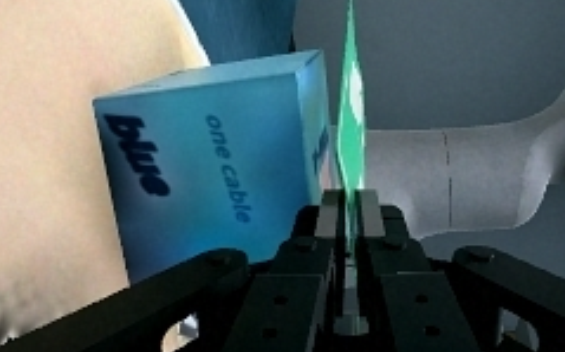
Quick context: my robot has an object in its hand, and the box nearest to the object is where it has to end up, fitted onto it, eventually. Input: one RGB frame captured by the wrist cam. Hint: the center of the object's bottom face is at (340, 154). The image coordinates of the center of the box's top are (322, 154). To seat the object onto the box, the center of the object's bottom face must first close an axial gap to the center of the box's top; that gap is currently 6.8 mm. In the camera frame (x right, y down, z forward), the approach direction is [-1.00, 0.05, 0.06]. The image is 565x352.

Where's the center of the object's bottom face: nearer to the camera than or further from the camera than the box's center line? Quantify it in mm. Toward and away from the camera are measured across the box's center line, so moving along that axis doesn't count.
Hard to tell from this view: probably between 24 mm nearer and 5 mm further. I'd look again from closer, or from another side.
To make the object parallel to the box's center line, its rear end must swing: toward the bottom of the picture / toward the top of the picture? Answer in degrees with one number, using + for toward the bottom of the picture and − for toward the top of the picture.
-1
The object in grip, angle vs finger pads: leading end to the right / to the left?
Left
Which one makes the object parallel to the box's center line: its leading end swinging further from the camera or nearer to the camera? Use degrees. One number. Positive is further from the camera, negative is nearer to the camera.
0
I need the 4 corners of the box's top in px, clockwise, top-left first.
(297, 66), (324, 48), (337, 208), (320, 291)
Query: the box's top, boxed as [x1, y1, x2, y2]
[297, 48, 337, 291]
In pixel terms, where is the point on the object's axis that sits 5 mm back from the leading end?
(353, 154)
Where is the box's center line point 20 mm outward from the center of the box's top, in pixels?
(374, 151)
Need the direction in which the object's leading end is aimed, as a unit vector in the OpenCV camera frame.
[-1.00, 0.03, 0.06]
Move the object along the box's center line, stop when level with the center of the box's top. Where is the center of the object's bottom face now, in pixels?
(322, 155)
